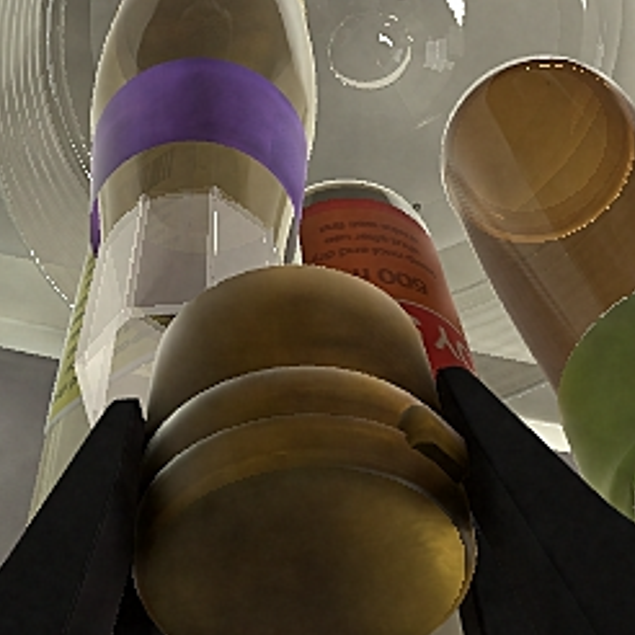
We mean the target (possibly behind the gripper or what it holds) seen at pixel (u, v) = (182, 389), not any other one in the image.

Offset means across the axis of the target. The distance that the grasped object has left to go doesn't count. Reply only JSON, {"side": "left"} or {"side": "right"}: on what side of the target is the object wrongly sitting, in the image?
{"side": "right"}
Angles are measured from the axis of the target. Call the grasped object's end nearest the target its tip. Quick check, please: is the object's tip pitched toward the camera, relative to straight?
No
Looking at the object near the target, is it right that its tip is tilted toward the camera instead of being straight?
No
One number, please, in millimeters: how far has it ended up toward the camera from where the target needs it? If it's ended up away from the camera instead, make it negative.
+4.3 mm
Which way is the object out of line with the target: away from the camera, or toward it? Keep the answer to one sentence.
It is out of line toward the camera.
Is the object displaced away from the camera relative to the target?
No
